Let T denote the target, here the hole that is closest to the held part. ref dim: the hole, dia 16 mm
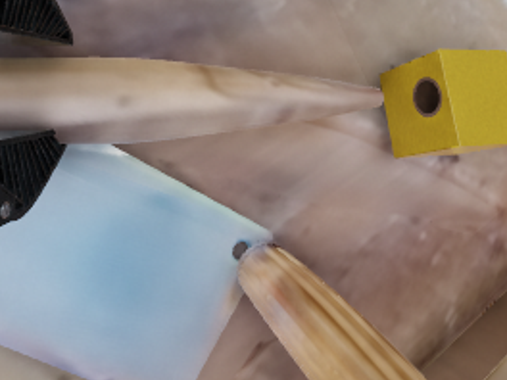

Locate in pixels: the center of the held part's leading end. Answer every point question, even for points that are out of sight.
[381, 97]
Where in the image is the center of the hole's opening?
[426, 97]
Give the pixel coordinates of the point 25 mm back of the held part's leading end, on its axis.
[336, 97]
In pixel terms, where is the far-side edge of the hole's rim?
[415, 97]
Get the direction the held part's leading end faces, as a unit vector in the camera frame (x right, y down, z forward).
[0.93, 0.02, 0.37]
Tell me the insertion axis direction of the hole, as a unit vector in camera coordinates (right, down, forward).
[0.93, 0.01, 0.37]
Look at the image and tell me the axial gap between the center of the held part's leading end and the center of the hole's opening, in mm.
25.8
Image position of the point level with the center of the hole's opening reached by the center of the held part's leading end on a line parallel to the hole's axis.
[424, 96]
